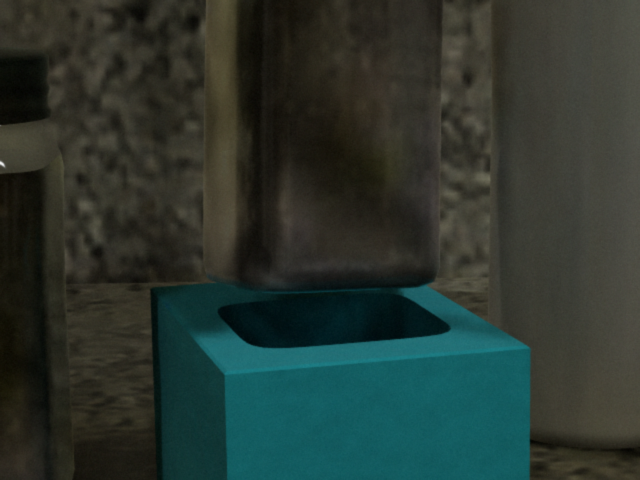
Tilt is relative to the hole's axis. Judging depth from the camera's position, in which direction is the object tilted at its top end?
Away from the camera's position
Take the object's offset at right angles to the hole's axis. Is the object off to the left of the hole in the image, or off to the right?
It's off to the left.
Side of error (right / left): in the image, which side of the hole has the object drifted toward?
Left
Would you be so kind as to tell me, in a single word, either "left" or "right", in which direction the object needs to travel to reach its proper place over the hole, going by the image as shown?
right
